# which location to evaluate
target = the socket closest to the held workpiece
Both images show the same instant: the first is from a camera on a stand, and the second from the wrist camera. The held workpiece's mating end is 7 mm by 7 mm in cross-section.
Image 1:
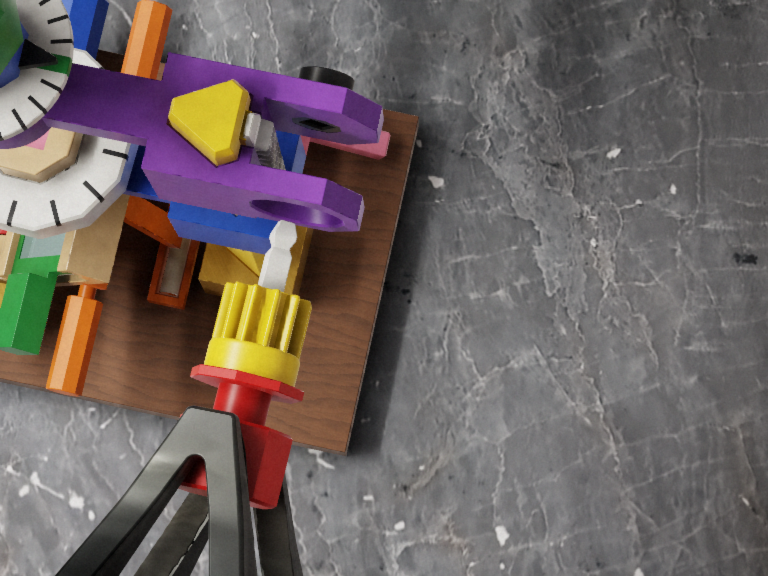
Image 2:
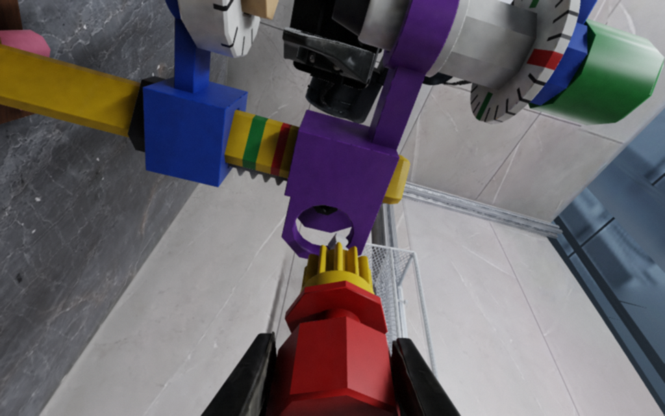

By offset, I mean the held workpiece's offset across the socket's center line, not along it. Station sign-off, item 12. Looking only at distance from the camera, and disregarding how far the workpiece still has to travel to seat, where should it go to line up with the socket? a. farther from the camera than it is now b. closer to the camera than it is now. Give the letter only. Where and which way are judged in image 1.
a
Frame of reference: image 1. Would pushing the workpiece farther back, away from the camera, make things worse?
No
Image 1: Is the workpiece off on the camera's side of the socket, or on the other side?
the camera's side
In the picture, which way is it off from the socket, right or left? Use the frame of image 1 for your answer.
left
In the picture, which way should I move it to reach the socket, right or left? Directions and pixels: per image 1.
right
